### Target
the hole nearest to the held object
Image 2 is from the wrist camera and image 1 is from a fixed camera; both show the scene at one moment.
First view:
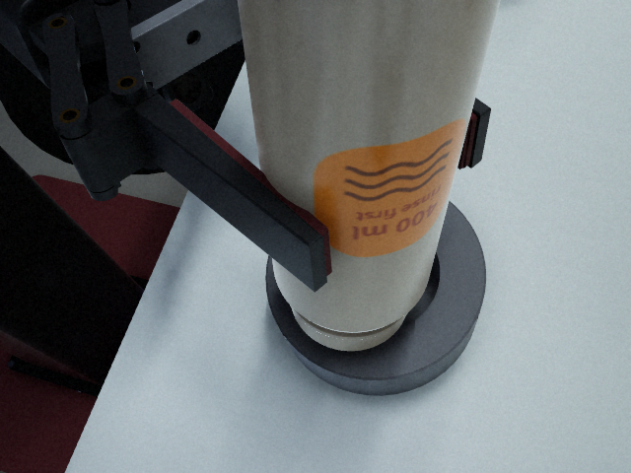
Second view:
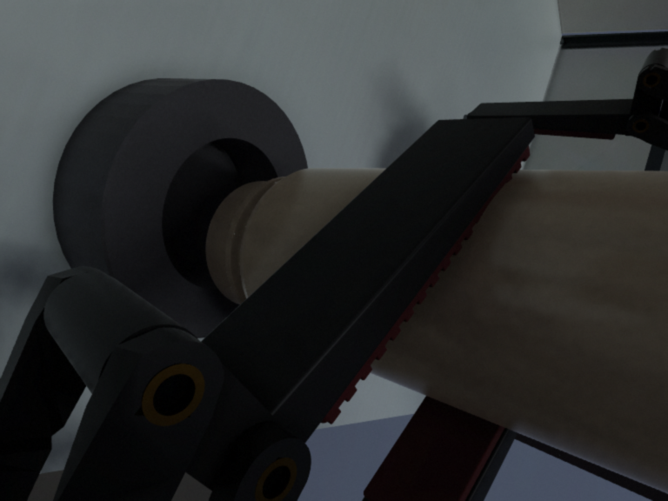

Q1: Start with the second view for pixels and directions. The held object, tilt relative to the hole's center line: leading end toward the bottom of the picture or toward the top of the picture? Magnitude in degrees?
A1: down, 4°

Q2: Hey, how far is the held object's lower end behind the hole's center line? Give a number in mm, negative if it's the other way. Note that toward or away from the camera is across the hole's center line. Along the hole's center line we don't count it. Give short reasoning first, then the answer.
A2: The second view: leading end at [261, 244], hole at [229, 216]
The first view: leading end at [349, 296], hole at [373, 270]
Let g be the gap along the axis, d the offset away from the second view's camera, and s the offset downward in the second view
s ≈ 6.8 mm
In the second view it looks 13.6 mm out along the axis: 0.68 g + 0.74 d - 0.02 s = 13.6
In the first view it looks -9.3 mm out along the axis: 0.37 g - 0.89 d + 0.27 s = -9.3
Solving: g = 4.5 mm, d = 14.4 mm
So: 14.4

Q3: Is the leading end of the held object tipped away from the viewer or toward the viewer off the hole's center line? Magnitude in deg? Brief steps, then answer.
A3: If it were straight, the held object would be seen about 47° from end-on
It's seen about 38° from end-on
Its back end leans 47 - 38 = 9° toward the viewer, so its leading end points away from the viewer
So: away, 9°
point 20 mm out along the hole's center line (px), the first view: [371, 251]
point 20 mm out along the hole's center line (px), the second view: [270, 227]
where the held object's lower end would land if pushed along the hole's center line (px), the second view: [252, 241]
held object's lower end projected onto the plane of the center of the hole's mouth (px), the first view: [350, 300]
